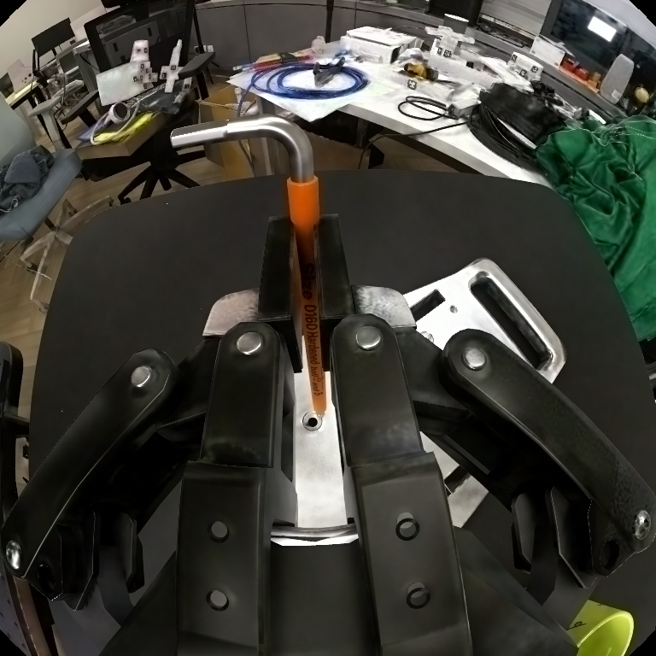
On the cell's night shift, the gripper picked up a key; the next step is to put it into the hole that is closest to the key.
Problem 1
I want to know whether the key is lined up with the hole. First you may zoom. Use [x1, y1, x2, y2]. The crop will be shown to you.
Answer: [270, 350, 370, 450]
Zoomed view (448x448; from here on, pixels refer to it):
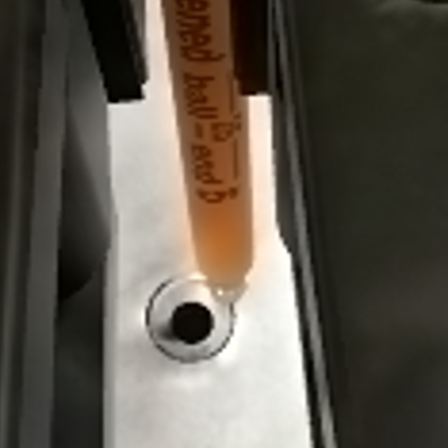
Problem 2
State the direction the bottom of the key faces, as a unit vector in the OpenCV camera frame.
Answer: [0.02, 0.63, 0.78]
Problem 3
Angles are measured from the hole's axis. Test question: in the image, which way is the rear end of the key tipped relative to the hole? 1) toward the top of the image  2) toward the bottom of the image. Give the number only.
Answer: 1
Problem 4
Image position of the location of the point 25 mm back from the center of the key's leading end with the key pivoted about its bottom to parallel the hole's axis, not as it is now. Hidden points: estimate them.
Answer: (228, 263)
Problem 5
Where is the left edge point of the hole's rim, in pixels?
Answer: (149, 317)
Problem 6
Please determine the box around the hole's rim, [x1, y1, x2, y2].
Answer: [149, 277, 231, 358]
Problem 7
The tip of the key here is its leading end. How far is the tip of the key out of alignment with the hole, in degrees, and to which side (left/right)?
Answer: 2 degrees, right
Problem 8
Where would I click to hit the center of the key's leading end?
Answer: (227, 290)
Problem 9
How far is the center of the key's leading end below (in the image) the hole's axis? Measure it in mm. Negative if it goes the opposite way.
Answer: -2.1
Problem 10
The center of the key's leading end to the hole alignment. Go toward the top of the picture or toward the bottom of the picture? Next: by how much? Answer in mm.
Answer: 2.1 mm down
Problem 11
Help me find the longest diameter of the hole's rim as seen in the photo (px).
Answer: 82
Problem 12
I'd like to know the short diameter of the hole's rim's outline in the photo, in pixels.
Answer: 80
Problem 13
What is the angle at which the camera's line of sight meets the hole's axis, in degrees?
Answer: 6
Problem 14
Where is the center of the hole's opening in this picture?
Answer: (190, 318)
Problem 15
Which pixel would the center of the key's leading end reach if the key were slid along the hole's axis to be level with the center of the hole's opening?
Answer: (227, 304)
